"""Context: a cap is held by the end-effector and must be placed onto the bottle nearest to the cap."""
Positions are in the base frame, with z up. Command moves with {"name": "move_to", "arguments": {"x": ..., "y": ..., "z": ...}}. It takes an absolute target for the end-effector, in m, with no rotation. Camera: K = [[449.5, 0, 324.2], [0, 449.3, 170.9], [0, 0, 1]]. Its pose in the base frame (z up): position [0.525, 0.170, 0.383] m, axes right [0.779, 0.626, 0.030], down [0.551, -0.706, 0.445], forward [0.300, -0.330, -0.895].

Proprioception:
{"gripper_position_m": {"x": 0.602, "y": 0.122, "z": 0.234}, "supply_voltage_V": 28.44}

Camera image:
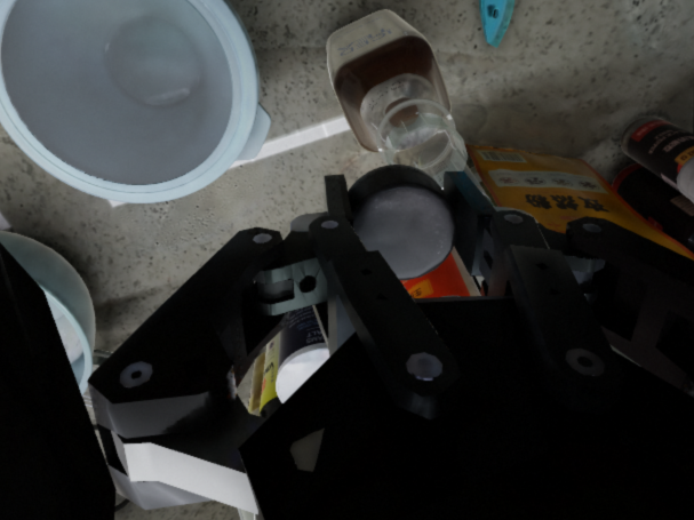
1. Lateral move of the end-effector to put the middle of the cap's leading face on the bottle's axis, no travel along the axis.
{"name": "move_to", "arguments": {"x": 0.613, "y": 0.140, "z": 0.234}}
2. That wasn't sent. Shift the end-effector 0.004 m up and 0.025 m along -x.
{"name": "move_to", "arguments": {"x": 0.577, "y": 0.122, "z": 0.238}}
